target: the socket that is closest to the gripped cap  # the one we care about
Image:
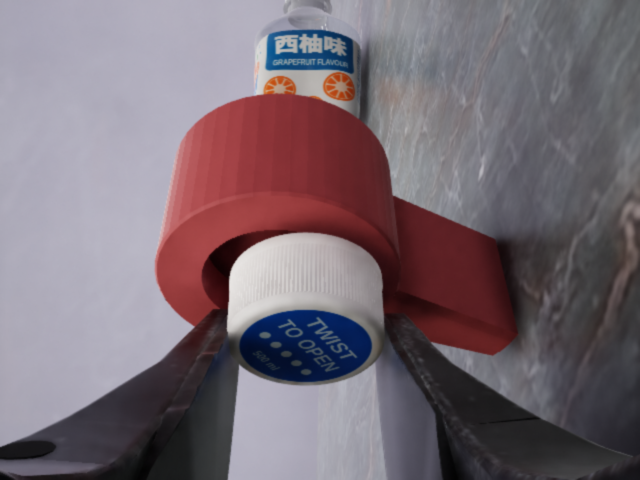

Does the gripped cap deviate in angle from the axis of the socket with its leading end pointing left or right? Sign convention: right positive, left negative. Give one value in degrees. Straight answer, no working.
0.0
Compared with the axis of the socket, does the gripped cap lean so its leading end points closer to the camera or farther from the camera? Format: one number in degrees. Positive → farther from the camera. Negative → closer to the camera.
-1.1
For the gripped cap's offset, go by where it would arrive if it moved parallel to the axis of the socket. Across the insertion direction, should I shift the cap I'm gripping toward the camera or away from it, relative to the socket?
I should shift it away from the camera.
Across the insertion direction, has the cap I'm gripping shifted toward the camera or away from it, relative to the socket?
It has shifted toward the camera.
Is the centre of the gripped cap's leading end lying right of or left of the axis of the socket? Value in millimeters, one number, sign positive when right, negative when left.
6
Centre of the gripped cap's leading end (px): [306, 282]
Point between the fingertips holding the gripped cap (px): [308, 293]
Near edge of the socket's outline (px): [278, 229]
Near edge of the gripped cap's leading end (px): [308, 231]
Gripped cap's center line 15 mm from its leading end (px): [305, 345]
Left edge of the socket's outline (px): [201, 280]
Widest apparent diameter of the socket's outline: 153 px
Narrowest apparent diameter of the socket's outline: 96 px
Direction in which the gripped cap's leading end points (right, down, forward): [-0.01, -0.75, 0.66]
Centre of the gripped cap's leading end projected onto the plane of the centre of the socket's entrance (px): [306, 273]
